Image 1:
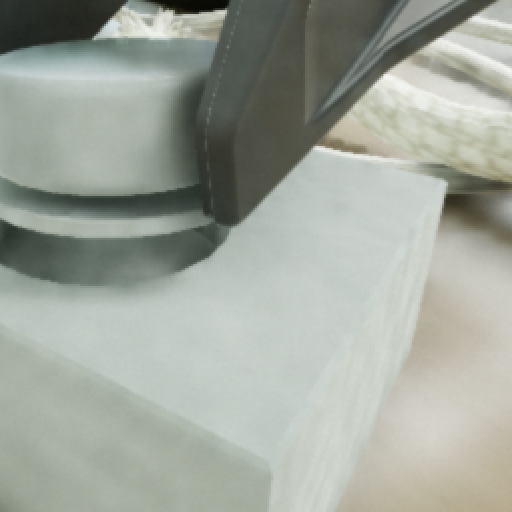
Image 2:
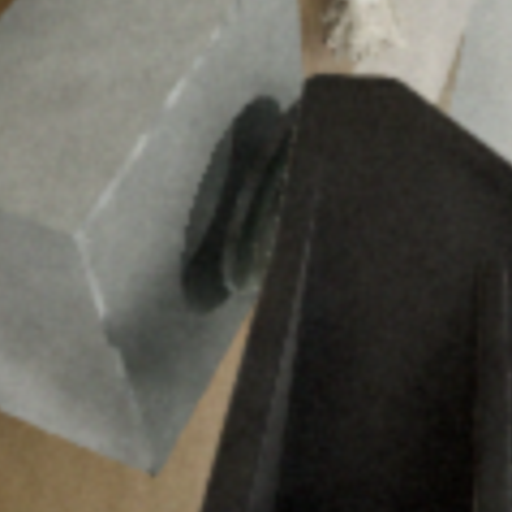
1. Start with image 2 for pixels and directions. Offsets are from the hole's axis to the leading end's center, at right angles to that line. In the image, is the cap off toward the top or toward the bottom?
Top

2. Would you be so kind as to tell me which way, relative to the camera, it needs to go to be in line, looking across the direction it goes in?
Away from the camera

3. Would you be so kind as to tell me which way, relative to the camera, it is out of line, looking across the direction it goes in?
Toward the camera

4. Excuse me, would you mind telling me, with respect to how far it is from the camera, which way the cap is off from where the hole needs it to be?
Too near the camera

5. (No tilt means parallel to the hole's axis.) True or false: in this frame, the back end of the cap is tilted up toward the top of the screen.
False

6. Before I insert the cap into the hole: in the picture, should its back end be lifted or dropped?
Lifted
